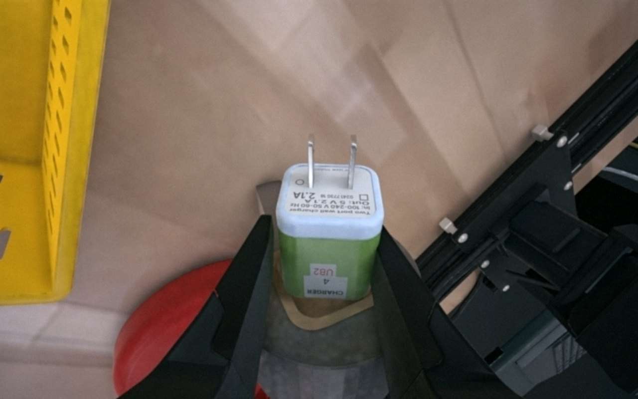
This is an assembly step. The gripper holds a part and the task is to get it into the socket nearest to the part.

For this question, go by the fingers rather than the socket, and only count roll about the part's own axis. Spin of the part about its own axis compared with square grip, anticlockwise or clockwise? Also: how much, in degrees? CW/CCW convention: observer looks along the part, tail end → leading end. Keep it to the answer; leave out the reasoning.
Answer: Clockwise, 1 degree
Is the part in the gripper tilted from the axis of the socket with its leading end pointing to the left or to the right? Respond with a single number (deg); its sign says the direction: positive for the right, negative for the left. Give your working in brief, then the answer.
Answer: Leading end at [327, 266]
50 mm back along its center line: [331, 160]
If it were straight, that would be at [330, 156]
The difference has a component of 1.6 px to the right
At about 3.3 px/mm, that's 1.6 / 3.3 = 0.5 mm
Its tail end leans asin(0.5 / 50) = 1° that way, so its leading end points to the left
So: -1
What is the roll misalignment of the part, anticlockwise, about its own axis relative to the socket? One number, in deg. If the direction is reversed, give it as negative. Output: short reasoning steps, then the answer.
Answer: Across its leading end, its midline runs from [287, 265] to [367, 268]
Matched to the socket, that would run from [290, 281] to [361, 253]
So it's rolled about 29° clockwise
So: -29
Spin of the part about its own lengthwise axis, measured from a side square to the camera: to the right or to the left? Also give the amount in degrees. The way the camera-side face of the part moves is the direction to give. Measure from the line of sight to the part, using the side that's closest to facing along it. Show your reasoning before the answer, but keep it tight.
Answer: Across its leading end, its midline runs from [287, 265] to [367, 268]
Square to the camera, that would run from [287, 265] to [367, 268]
So it's rolled about 0°
So: 0 degrees
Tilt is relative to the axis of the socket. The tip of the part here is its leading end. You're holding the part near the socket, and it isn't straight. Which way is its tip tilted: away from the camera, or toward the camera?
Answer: away
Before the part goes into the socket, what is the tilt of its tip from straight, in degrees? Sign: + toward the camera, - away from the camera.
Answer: -2°
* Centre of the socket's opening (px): [327, 272]
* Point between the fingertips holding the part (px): [328, 233]
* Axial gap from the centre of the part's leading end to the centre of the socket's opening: 3.6 mm
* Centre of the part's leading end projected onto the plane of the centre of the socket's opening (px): [327, 272]
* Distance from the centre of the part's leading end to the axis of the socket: 0.1 mm
